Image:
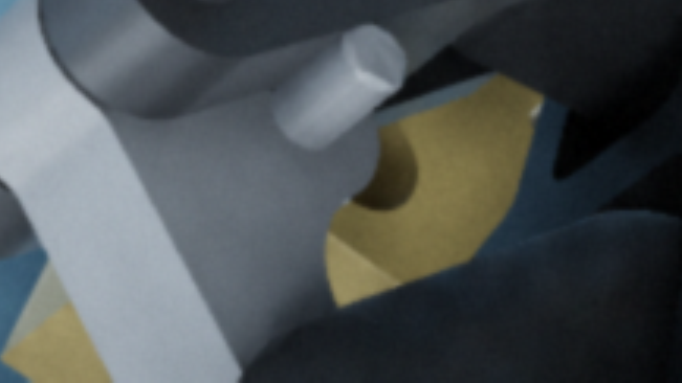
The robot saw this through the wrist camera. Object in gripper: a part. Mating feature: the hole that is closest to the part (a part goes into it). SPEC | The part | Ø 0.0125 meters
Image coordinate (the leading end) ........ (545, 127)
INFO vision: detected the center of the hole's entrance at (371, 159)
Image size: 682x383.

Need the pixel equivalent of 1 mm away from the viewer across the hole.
6.3
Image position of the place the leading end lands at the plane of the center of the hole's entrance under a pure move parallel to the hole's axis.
(415, 220)
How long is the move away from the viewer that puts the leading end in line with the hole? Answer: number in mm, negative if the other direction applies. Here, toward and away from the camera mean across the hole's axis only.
-0.1
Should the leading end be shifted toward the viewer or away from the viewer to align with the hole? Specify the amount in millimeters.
0.1 mm toward
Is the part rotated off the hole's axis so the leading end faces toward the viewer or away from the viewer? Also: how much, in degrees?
11° toward
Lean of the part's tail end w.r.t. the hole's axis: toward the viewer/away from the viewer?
Away
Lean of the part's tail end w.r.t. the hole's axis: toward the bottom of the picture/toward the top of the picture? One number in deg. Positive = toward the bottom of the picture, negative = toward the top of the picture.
-2
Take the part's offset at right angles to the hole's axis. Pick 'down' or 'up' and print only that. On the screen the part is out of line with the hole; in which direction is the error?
down
